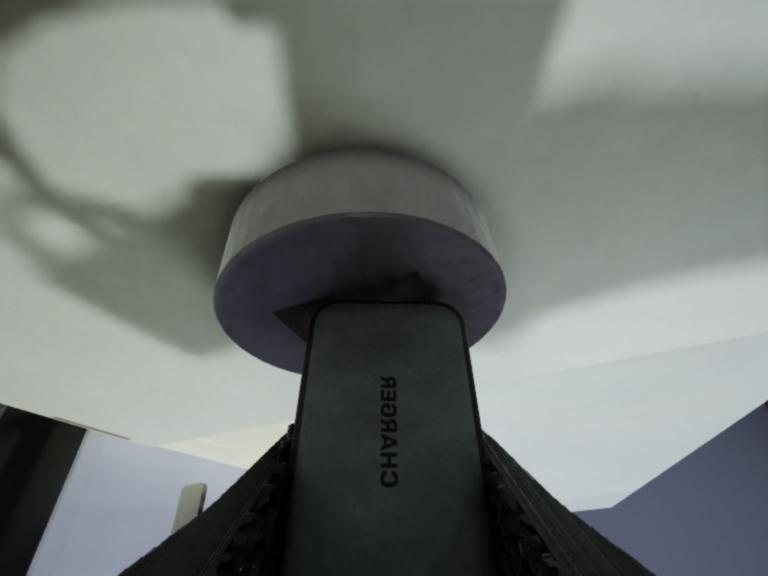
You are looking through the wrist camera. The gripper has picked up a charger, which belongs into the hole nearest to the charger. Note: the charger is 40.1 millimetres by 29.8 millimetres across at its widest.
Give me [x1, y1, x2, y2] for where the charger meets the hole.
[200, 126, 650, 576]
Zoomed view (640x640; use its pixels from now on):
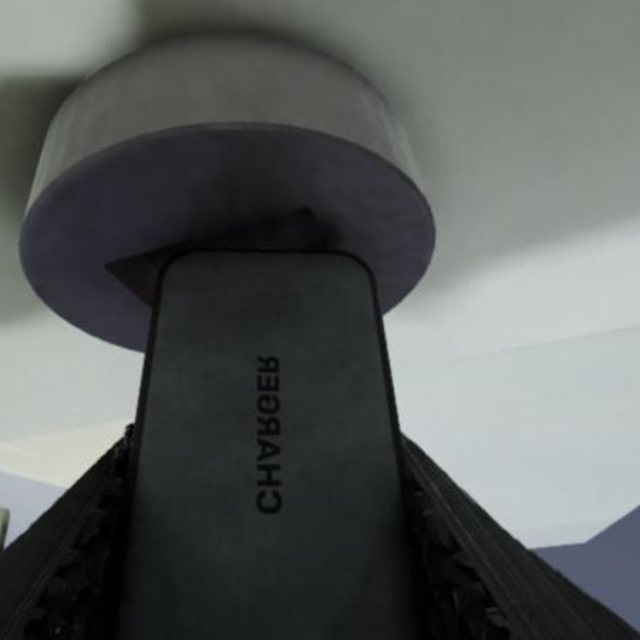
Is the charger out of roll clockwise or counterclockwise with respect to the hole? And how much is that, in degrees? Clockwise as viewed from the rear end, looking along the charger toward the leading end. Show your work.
Across its leading end, its midline runs from [183, 285] to [344, 287]
Matched to the hole, that would run from [191, 300] to [343, 271]
So it's rolled about 22° clockwise
Final answer: 22° clockwise
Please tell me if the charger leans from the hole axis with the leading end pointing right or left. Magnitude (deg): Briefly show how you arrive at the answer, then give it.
Leading end at [264, 286]
50 mm back along its center line: [265, 570]
If it were straight, that would be at [287, 569]
The difference has a component of 22.6 px left
At about 6.61 px/mm, that's 22.6 / 6.61 = 3.4 mm
Its rear end leans asin(3.4 / 50) = 4° that way, so its leading end points right
Final answer: 4° right
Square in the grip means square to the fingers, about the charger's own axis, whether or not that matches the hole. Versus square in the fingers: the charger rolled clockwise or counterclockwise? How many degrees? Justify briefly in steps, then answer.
Across its leading end, its midline runs from [183, 285] to [344, 287]
Square in the fingers, that would run from [184, 286] to [344, 286]
So it's rolled about 2° clockwise
Final answer: 2° clockwise
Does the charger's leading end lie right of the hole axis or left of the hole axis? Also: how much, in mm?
6.4 mm right
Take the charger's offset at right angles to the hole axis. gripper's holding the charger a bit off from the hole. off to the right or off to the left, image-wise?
to the right
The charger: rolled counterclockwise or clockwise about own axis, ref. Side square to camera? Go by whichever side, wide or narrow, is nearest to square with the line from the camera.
Clockwise
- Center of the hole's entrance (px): [233, 278]
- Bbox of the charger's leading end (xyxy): [176, 244, 356, 320]
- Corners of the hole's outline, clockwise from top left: [101, 264], [309, 204], [349, 291], [178, 332]
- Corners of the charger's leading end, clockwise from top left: [176, 244], [356, 247], [334, 320], [189, 318]
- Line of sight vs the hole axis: 57°
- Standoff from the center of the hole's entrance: 2.5 mm
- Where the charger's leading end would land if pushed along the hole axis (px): [263, 276]
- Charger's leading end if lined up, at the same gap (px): [234, 288]
